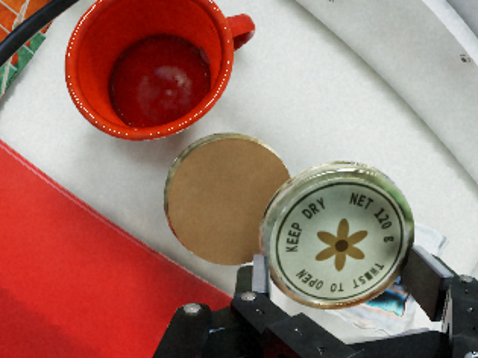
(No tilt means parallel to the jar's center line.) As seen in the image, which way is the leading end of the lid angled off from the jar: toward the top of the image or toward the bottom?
top
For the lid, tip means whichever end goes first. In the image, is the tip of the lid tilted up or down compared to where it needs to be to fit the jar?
up
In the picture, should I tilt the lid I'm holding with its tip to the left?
Yes
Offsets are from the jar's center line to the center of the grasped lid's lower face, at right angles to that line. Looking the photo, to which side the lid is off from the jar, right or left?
Right
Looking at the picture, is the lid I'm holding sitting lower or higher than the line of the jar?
lower
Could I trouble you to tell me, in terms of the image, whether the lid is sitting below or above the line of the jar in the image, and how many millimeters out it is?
Below, 13.6 mm
